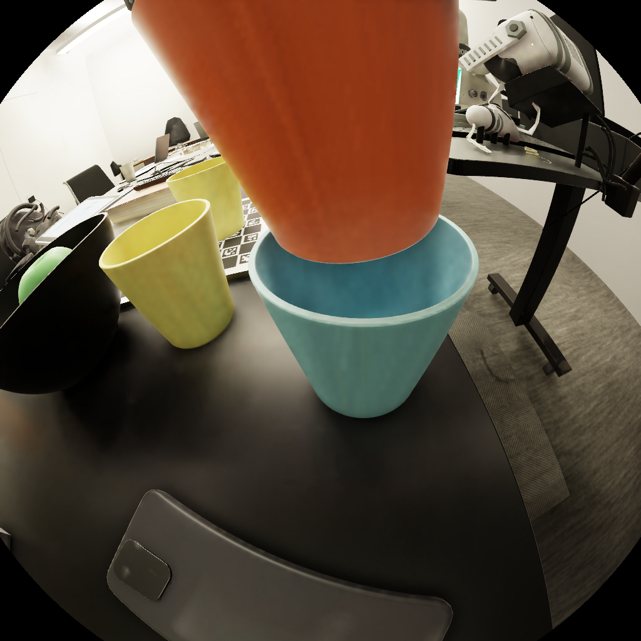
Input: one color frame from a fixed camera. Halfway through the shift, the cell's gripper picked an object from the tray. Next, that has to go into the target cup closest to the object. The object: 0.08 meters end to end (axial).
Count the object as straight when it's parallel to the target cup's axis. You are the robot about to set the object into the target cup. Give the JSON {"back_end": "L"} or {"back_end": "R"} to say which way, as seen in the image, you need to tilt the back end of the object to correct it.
{"back_end": "R"}
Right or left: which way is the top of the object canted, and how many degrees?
Left, 6 degrees
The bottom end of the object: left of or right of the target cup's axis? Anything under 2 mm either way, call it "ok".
left
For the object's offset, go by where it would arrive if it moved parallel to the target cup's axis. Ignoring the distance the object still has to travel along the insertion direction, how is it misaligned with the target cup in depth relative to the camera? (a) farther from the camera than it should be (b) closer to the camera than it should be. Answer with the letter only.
a
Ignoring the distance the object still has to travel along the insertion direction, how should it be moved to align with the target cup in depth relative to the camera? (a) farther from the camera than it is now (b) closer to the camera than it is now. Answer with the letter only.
b
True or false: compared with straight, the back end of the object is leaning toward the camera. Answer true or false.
true
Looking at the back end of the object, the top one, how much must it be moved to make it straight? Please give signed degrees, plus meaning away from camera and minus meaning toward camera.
+8°
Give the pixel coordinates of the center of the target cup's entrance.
[363, 238]
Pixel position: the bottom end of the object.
[354, 210]
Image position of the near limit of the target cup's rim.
[367, 318]
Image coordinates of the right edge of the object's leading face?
[435, 203]
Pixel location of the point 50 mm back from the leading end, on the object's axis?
[320, 66]
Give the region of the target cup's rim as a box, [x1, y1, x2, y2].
[254, 200, 471, 317]
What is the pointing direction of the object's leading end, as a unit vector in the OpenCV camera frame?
[0.24, 0.57, 0.79]
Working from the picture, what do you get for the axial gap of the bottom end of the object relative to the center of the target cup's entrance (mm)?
6.8 mm
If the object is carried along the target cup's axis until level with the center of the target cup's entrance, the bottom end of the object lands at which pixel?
[355, 227]
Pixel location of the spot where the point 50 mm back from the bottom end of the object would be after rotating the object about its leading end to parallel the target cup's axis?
[341, 64]
